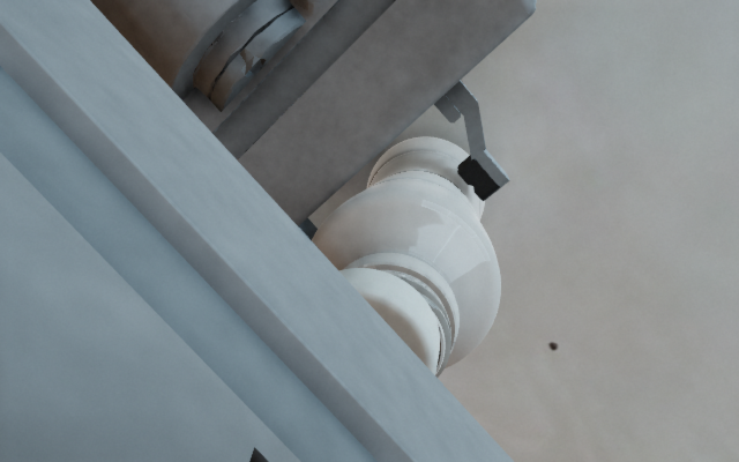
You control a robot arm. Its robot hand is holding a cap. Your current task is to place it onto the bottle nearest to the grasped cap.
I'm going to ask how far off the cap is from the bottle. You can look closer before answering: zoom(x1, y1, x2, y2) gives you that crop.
zoom(210, 172, 500, 462)
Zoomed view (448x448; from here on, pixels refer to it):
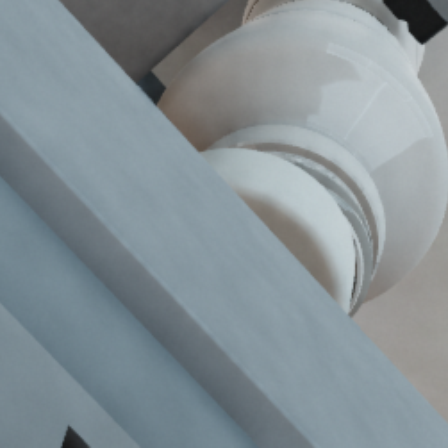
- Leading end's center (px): [240, 254]
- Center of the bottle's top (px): [266, 267]
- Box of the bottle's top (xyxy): [172, 178, 363, 351]
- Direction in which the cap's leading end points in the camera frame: [0.18, -0.29, 0.94]
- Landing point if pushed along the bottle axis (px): [243, 245]

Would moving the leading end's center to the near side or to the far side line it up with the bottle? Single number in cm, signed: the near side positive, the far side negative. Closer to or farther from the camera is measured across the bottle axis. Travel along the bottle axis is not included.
-0.27

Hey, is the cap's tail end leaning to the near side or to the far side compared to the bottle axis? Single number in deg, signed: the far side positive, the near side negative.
0

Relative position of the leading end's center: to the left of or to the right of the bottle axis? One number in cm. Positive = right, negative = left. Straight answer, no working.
-0.49

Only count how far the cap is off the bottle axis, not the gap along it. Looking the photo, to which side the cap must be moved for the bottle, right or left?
Right
